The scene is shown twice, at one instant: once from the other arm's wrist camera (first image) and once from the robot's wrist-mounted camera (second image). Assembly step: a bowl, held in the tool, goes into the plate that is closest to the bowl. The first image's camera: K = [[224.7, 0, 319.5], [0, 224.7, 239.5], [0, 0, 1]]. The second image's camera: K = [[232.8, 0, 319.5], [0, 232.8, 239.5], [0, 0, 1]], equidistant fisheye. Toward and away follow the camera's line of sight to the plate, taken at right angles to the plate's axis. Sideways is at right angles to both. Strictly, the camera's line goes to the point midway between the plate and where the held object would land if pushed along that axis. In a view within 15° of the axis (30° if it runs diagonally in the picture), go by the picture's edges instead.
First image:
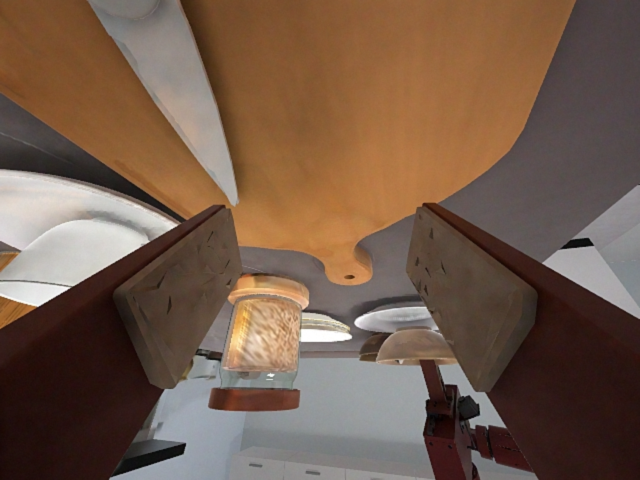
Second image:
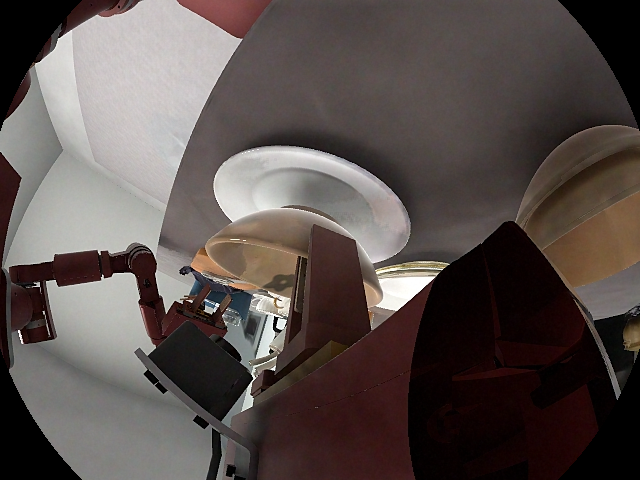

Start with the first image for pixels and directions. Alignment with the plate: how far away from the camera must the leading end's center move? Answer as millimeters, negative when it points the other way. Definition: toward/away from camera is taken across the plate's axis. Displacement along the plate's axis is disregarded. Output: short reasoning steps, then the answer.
The first image: leading end at (413, 329), plate at (408, 322)
The second image: leading end at (307, 226), plate at (306, 225)
Let g be the gap along the axis, d the offset away from the first image's camera, and s the offset to the right in the first image
s ≈ 5.1 mm
In the first image it looks 11.2 mm out along the axis: 0.98 g + 0.2 d = 11.2
In the second image it looks 0.6 mm out along the axis: 0.89 g - 0.41 d - 0.2 s = 0.6
Solving: g = 8.5 mm, d = 14.5 mm
Final answer: -14.5
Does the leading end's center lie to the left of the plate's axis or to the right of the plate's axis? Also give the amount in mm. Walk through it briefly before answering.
Leading end at (413, 329), plate at (408, 322)
Gap along the axis ≈ 8.5 mm
Pushed straight in, it lands at (412, 324)
Its miss has a component of 3.3 px to the right
Scale that way ≈ 0.64 px/mm
Offset = 3.3 / 0.64 = 5.2 mm
Final answer: 5.2 mm right
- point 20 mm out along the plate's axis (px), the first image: (410, 335)
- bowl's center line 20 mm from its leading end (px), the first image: (415, 342)
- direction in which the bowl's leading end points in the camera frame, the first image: [0.02, -0.84, 0.54]
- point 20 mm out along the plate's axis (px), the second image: (300, 245)
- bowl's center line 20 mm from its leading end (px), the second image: (301, 248)
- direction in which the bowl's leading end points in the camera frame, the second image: [0.24, -0.87, 0.42]
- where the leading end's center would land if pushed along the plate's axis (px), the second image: (310, 217)
